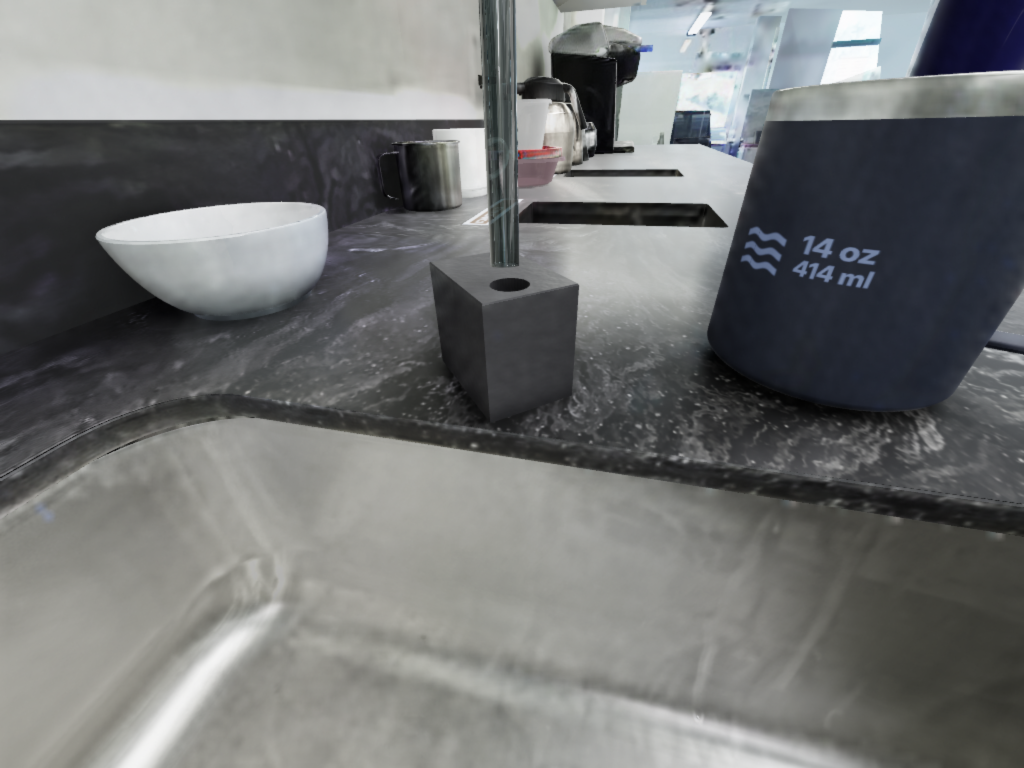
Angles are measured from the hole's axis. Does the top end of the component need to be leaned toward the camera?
Yes
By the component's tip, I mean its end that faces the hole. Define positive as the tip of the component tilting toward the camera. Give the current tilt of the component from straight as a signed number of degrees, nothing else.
8
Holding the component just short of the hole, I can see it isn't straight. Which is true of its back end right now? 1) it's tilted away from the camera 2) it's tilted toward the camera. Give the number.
1
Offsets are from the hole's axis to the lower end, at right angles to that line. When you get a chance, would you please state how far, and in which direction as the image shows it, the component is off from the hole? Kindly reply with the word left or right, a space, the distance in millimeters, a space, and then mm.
left 1 mm
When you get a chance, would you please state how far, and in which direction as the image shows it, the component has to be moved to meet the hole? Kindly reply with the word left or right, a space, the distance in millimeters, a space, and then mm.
right 1 mm
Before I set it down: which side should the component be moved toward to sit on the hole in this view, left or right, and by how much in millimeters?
Right, 1 millimeter
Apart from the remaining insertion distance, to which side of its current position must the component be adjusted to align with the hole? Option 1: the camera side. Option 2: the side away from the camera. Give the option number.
1
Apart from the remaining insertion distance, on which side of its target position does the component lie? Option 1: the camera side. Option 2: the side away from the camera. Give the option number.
2
